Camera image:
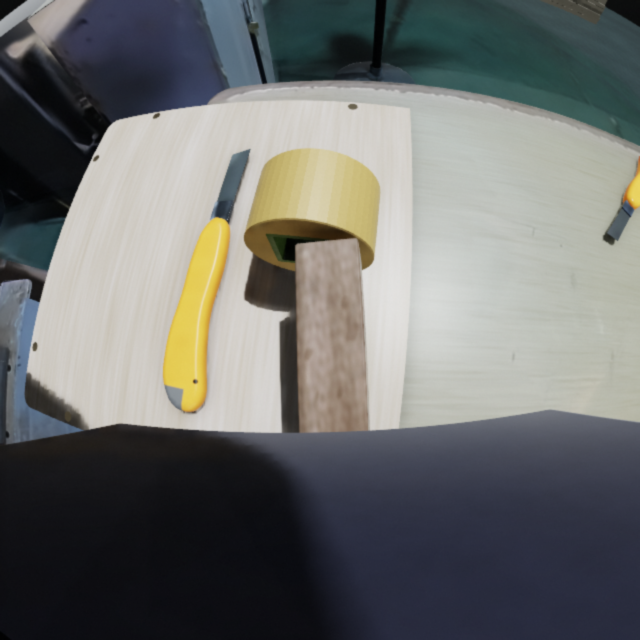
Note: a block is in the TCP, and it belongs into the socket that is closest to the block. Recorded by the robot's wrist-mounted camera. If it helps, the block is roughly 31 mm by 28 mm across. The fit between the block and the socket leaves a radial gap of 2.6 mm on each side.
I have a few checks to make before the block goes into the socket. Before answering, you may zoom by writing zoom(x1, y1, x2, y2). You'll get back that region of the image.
zoom(190, 130, 520, 460)
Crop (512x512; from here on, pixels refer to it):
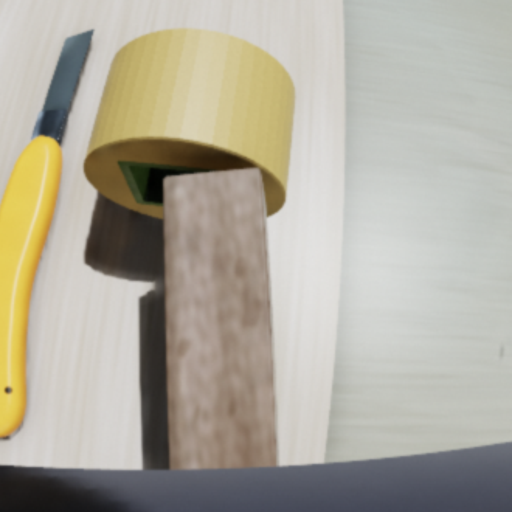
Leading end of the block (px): [217, 187]
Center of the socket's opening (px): [183, 189]
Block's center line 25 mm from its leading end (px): [220, 259]
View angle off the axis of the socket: 67°
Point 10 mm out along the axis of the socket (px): [178, 213]
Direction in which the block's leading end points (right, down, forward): [-0.03, -0.98, 0.19]
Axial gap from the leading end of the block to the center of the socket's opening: 5.7 mm
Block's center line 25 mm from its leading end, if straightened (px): [206, 258]
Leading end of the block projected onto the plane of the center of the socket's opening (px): [219, 172]
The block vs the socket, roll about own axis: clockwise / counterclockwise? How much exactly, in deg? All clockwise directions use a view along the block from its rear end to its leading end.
6° counterclockwise
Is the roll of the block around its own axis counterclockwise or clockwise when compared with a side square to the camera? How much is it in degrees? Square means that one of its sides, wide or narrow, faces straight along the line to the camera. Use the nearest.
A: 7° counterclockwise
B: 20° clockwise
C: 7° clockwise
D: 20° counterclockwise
A
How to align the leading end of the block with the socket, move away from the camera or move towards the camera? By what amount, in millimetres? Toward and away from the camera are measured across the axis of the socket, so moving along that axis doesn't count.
19.7 mm away
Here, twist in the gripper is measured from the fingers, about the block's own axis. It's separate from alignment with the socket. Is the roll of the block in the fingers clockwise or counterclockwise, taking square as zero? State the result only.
Counterclockwise
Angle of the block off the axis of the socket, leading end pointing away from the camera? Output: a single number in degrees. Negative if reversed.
0
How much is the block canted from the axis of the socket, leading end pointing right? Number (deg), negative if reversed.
-10
